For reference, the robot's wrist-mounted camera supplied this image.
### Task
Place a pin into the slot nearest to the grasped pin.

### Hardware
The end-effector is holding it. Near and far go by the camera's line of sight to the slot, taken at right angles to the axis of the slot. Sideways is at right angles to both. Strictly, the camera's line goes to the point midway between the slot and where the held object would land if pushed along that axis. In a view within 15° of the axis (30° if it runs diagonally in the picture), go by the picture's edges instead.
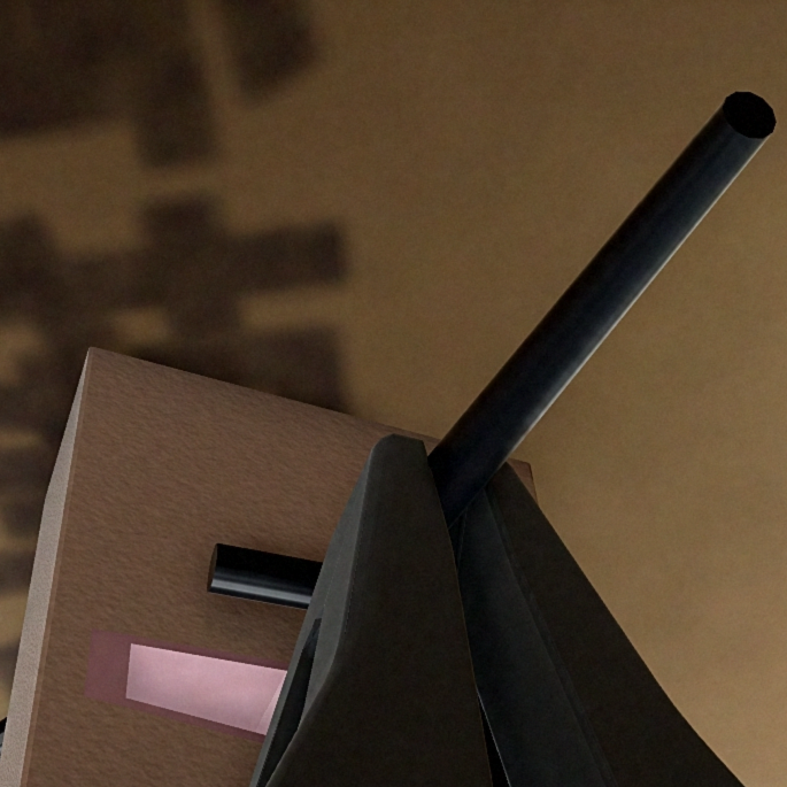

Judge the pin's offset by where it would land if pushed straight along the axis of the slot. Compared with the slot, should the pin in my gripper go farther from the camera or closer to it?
It should go closer to the camera.
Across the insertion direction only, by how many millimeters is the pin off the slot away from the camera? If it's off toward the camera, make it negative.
+12.1 mm
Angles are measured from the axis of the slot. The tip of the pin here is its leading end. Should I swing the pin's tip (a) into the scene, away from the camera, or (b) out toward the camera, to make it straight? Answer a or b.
b
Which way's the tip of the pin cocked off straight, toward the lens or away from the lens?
Away
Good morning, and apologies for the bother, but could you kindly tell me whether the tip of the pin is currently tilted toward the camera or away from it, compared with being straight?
Away
